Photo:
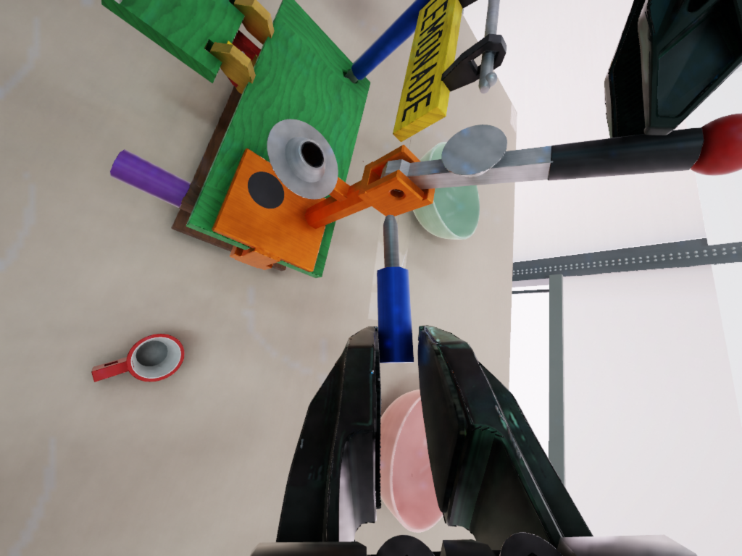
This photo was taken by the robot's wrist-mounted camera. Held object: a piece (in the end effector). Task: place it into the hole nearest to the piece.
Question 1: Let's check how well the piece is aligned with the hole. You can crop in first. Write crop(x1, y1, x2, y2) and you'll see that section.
crop(310, 130, 460, 280)
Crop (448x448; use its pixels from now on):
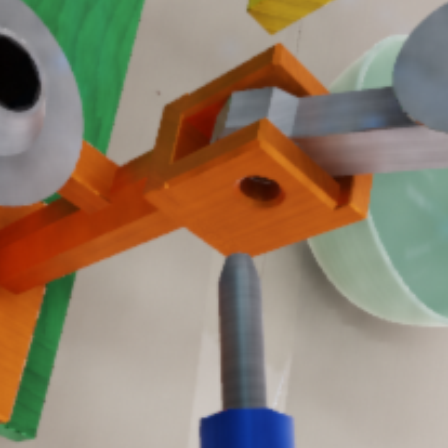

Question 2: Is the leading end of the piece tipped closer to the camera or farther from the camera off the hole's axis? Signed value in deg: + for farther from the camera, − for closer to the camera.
1

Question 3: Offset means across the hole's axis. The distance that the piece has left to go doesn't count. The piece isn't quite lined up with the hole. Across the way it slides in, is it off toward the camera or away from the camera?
toward

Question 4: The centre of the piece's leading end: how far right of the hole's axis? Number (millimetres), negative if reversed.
-1

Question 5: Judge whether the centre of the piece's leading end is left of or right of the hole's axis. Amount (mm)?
Left, 1 mm
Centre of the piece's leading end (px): (238, 257)
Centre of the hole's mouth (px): (259, 191)
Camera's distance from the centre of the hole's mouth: 13.6 cm
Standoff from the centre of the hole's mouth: 16 mm
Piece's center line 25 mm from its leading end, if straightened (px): (204, 425)
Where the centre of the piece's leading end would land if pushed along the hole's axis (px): (258, 158)
